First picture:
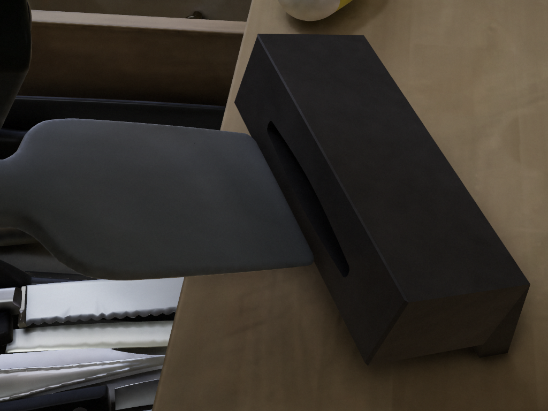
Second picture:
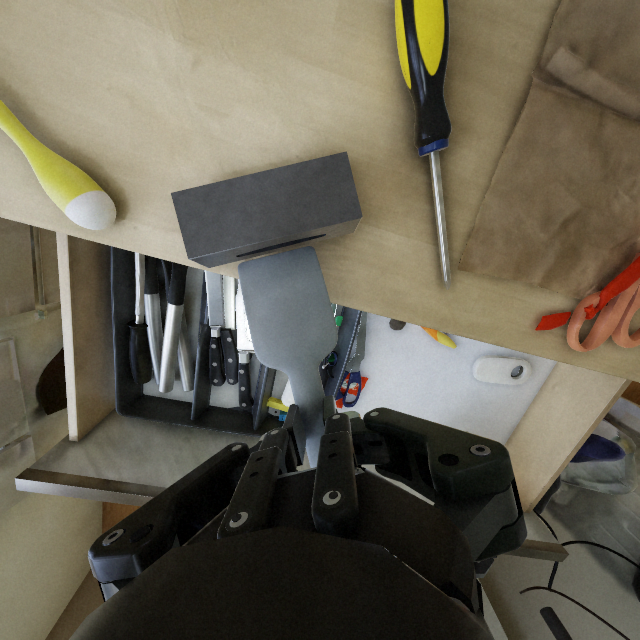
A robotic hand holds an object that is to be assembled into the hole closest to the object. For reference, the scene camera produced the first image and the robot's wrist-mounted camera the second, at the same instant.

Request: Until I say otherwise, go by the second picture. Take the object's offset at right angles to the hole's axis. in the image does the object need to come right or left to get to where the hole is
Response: right
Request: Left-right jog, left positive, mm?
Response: -5.5 mm
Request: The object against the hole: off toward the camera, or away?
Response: away
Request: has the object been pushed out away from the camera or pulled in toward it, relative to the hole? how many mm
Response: pushed out away from the camera, 6.9 mm
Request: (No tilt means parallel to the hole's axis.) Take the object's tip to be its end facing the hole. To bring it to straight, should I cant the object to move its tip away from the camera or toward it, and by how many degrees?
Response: Tip toward the camera, 5.8°
